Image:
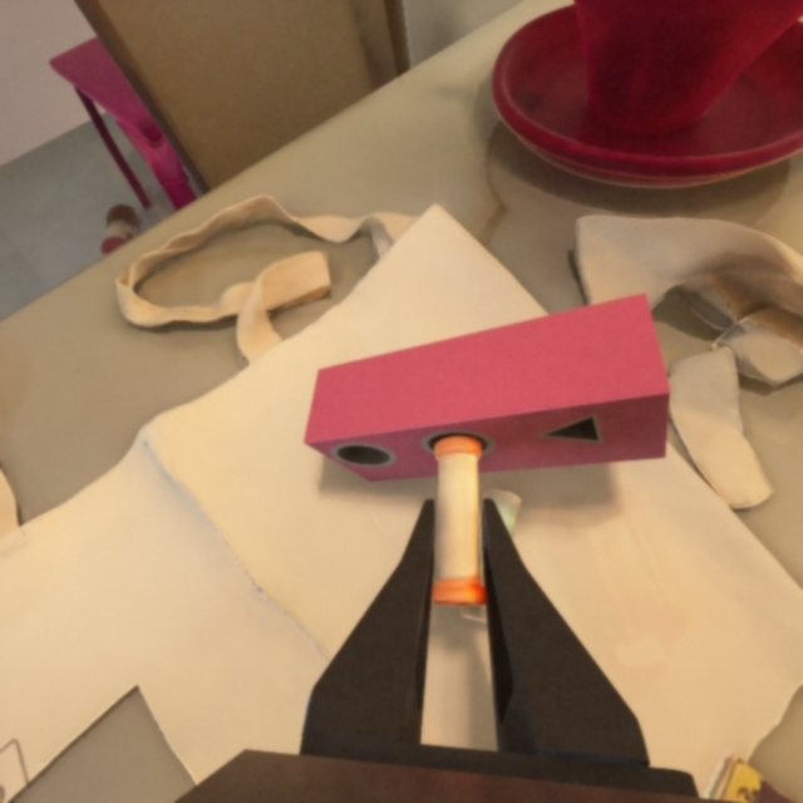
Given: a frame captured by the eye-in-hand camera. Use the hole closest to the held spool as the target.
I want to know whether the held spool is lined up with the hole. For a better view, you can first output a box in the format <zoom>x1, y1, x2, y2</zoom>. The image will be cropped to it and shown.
<zoom>320, 350, 550, 580</zoom>
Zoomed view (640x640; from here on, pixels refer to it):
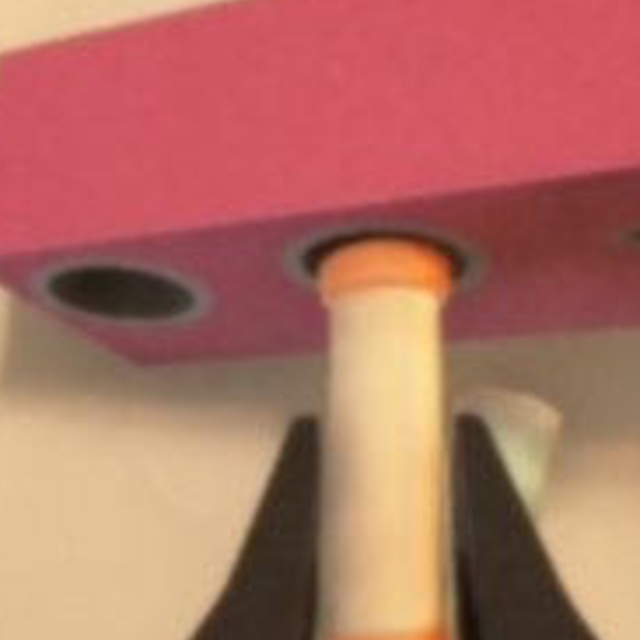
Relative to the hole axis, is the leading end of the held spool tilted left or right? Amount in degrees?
2° left
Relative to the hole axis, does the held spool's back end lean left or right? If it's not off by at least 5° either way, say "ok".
ok
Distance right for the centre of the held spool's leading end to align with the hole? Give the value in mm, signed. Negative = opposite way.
0.1
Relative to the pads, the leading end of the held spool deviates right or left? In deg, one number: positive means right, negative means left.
0
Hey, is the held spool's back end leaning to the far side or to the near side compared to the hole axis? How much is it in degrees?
2° to the near side
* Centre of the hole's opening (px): (384, 264)
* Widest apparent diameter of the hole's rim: 167 px
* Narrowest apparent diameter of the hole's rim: 63 px
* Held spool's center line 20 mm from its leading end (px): (385, 397)
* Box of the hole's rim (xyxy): [301, 231, 468, 294]
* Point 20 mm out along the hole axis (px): (381, 399)
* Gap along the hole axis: 0.6 mm
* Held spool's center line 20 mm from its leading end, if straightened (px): (381, 399)
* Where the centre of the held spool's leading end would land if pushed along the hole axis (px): (383, 259)
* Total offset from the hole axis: 2.1 mm
